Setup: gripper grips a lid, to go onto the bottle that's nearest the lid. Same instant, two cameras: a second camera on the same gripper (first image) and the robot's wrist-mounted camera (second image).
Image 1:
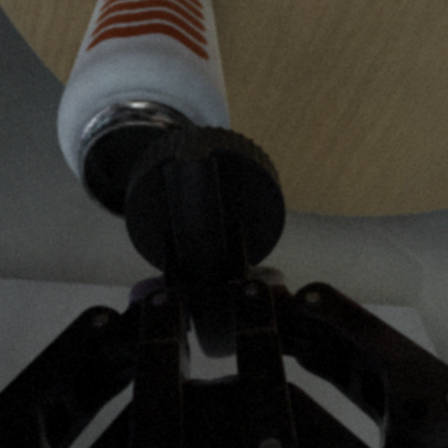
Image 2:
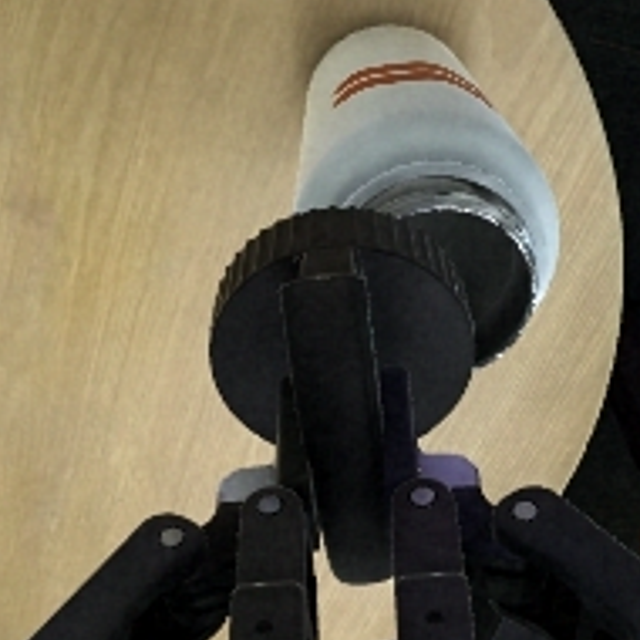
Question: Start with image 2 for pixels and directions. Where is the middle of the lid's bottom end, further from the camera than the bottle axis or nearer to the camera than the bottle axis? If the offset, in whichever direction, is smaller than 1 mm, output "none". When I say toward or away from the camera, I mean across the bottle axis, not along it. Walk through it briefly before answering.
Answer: Image 2: leading end at (340, 318), bottle at (440, 297)
Image 1: leading end at (204, 195), bottle at (141, 176)
Let g be the gap along the axis, d the offset away from image 2's camera, and s the offset to the right in image 2
s ≈ -28.6 mm
In image 2 it looks -1.3 mm out along the axis: 0.47 g + 0.87 d + 0.11 s = -1.3
In image 1 it looks 5.6 mm out along the axis: 0.57 g - 0.77 d + 0.27 s = 5.6
Solving: g = 15.2 mm, d = -6.1 mm
Answer: nearer
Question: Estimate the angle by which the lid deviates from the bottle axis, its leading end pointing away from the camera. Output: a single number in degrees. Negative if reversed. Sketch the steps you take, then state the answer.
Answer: Leading end at (340, 318)
50 mm back along its center line: (346, 444)
If it were straight, that would be at (343, 427)
The difference has a component of 18.4 px further from the camera
At about 3.61 px/mm, that's 18.4 / 3.61 = 5.1 mm
Its back end leans asin(5.1 / 50) = 6° that way, so its leading end points nearer to the camera
Answer: -6
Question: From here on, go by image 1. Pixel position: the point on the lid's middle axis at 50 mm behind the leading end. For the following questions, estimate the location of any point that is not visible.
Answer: (207, 265)
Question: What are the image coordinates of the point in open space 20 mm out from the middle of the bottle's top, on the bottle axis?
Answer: (139, 202)
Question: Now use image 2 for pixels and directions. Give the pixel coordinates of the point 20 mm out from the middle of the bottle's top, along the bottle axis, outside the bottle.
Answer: (449, 331)
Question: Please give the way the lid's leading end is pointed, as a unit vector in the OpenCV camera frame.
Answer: [-0.06, -0.52, 0.86]
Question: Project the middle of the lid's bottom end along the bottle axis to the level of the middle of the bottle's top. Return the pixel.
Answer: (340, 293)
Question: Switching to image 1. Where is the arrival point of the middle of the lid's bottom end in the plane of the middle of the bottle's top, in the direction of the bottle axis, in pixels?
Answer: (203, 176)
